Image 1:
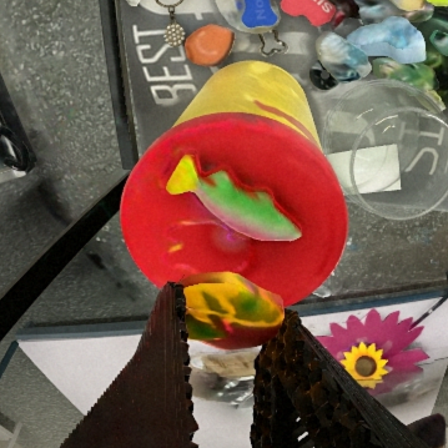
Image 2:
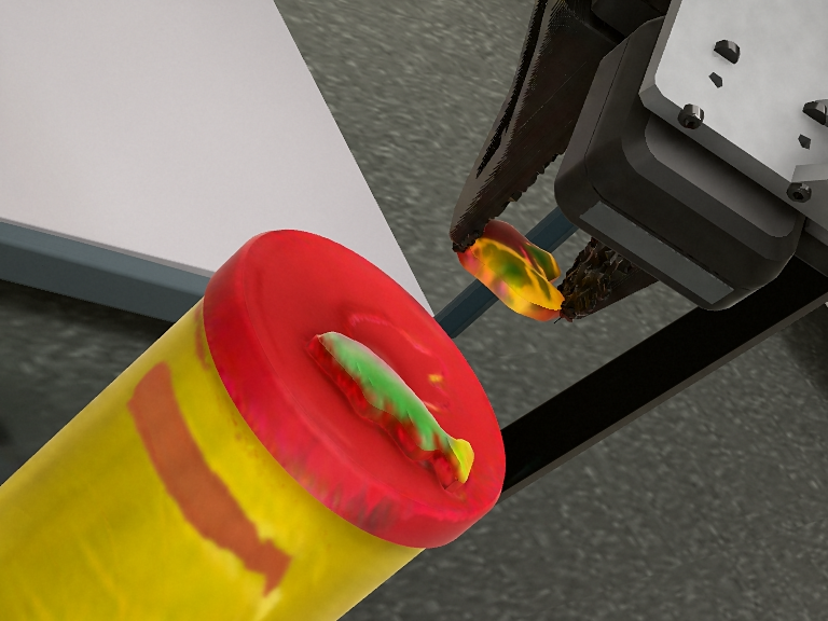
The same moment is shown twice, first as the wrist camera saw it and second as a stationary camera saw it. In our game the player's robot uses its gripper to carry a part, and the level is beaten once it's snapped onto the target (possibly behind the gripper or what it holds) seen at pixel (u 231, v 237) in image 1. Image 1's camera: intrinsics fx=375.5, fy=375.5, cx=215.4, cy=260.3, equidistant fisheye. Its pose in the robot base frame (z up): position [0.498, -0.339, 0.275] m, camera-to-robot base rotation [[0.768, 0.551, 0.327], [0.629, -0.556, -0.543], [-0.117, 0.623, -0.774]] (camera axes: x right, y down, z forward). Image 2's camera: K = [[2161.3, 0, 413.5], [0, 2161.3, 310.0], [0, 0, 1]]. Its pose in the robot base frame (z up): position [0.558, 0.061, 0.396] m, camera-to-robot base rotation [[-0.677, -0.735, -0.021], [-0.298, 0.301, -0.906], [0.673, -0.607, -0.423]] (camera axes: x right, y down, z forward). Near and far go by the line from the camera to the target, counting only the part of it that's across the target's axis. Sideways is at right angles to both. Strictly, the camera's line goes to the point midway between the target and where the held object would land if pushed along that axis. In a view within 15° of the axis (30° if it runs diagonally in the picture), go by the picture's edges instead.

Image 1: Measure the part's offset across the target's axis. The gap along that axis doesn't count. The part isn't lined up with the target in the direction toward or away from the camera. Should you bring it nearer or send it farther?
Farther
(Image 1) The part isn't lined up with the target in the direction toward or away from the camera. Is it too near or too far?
Too near
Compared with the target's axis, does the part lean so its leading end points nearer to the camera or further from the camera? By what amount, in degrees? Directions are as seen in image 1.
0°
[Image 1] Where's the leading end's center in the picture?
(224, 307)
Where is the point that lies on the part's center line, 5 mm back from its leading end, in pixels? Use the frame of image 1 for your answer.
(223, 321)
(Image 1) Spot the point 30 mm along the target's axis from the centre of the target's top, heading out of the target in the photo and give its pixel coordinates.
(223, 292)
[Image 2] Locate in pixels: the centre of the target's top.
(378, 366)
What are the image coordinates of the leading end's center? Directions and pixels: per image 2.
(506, 274)
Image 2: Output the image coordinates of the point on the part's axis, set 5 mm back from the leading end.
(520, 260)
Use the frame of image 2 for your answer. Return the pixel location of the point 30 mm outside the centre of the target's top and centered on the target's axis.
(462, 291)
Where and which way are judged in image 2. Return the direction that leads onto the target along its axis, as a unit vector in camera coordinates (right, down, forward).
[-0.67, 0.61, 0.42]
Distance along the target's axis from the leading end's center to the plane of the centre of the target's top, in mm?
43.9 mm
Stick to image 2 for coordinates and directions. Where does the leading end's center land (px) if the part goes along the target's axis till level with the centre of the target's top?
(379, 387)
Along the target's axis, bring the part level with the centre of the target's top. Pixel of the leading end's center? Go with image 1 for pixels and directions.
(236, 220)
